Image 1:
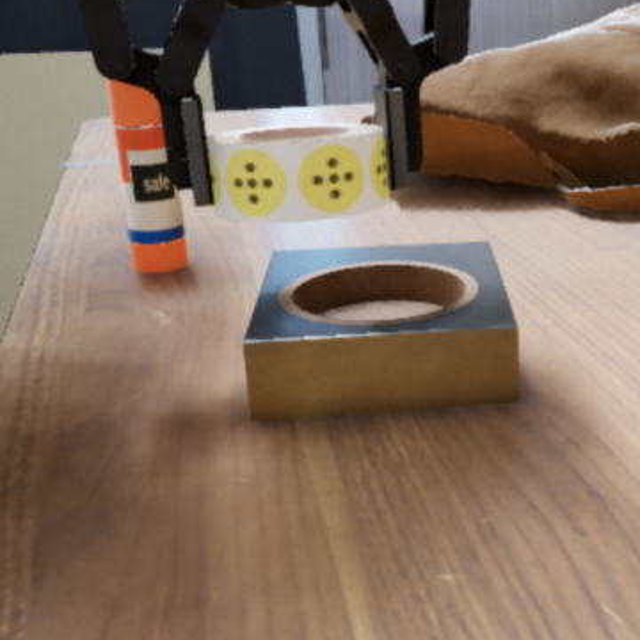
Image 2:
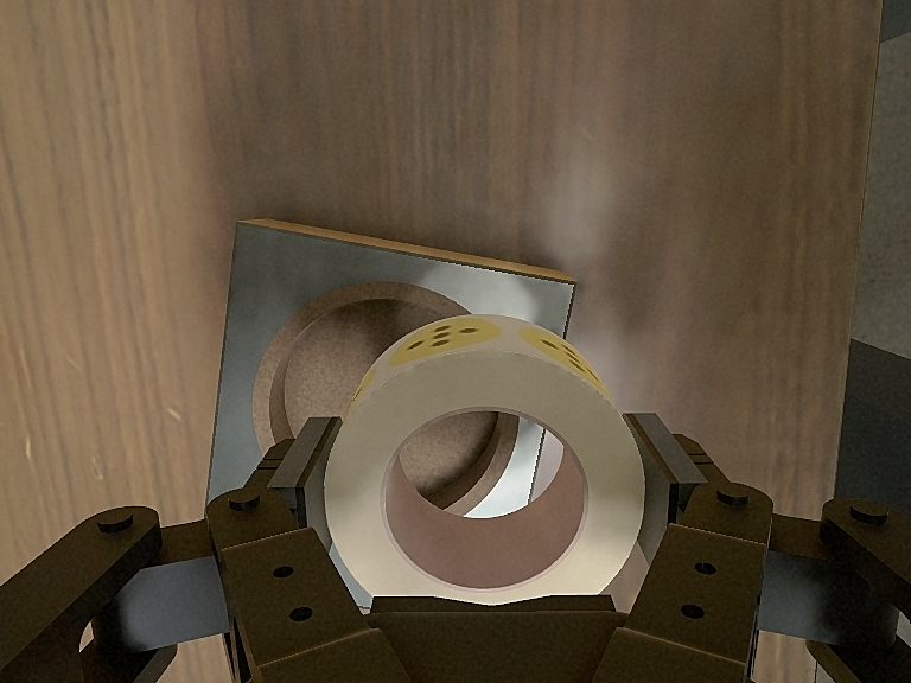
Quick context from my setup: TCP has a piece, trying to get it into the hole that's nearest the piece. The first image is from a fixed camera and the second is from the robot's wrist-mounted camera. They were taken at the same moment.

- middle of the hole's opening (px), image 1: (379, 290)
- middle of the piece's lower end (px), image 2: (480, 444)

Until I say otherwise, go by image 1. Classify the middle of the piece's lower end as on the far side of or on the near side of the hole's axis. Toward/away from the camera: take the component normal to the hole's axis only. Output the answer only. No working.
near side

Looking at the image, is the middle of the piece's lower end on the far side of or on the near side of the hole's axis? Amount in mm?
near side, 8 mm
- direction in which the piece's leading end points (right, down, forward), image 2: [0.01, -0.28, 0.96]
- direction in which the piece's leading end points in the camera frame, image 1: [0.04, 0.96, 0.26]
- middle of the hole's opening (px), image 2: (385, 414)
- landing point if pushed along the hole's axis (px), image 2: (478, 399)
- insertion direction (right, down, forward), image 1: [0.00, 0.94, 0.34]

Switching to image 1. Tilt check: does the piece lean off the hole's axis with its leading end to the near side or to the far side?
near side

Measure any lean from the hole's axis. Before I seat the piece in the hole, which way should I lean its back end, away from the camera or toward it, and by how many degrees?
Toward the camera, by 5 degrees.
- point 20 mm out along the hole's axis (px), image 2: (376, 437)

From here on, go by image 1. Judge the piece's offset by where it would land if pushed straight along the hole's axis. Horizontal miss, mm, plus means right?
-26 mm

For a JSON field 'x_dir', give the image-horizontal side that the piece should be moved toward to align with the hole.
right
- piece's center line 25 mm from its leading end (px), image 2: (483, 497)
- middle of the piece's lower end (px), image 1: (303, 206)
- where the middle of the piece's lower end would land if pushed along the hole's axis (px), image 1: (311, 301)
